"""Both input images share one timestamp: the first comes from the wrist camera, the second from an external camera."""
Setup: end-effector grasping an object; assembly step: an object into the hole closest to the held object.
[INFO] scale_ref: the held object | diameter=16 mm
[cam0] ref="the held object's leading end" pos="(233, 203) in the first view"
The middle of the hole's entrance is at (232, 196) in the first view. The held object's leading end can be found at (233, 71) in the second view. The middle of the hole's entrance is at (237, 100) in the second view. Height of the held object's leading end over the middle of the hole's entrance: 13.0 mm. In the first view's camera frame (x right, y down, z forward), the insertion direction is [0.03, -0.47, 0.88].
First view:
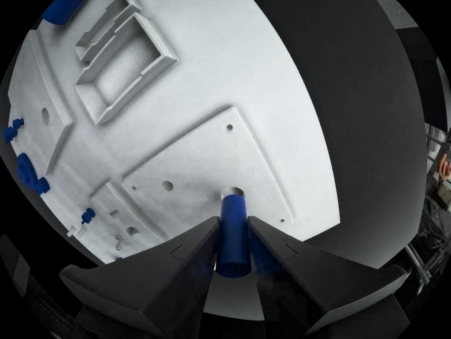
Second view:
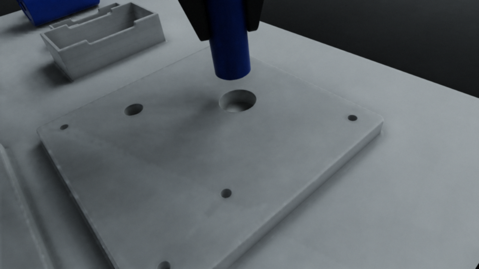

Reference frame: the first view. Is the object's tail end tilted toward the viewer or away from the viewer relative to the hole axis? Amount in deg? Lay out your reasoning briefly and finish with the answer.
If it were straight, the object would be seen about 40° from end-on
It's seen about 39° from end-on
Its tail end leans 40 - 39 = 1° toward the viewer, so its leading end points away from the viewer
Final answer: Toward, 1 degree
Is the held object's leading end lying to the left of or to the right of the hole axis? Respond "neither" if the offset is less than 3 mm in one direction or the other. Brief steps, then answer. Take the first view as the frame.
Leading end at (233, 203), hole at (232, 196)
Gap along the axis ≈ 13.0 mm
Pushed straight in, it lands at (233, 192)
Its miss has a component of 0.4 px to the right
Scale that way ≈ 1.37 px/mm
Offset = 0.4 / 1.37 = 0.3 mm
Final answer: neither
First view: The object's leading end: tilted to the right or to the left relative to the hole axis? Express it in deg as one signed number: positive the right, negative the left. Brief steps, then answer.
Leading end at (233, 203)
30 mm back along its center line: (233, 239)
If it were straight, that would be at (234, 239)
The difference has a component of 0.4 px to the left
At about 1.92 px/mm, that's 0.4 / 1.92 = 0.2 mm
Its tail end leans asin(0.2 / 30) = 0° that way
Final answer: 0
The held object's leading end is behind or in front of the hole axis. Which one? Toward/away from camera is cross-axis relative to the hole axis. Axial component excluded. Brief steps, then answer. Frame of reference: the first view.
The first view: leading end at (233, 203), hole at (232, 196)
The second view: leading end at (233, 71), hole at (237, 100)
Let g be the gap along the axis, d the offset away from the first view's camera, and s the offset to the right in the first view
s ≈ 0.3 mm
In the first view it looks 4.5 mm out along the axis: 0.61 g + 0.79 d = 4.5
In the second view it looks 13.1 mm out along the axis: 0.81 g - 0.58 d + 0.08 s = 13.1
Solving: g = 13.0 mm, d = -4.4 mm
Final answer: In front
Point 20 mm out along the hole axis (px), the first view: (233, 215)
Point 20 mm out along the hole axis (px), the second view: (232, 62)
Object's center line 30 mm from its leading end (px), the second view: (223, 2)
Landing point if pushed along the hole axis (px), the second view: (236, 94)
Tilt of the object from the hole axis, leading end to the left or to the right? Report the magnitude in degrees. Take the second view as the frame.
0 degrees
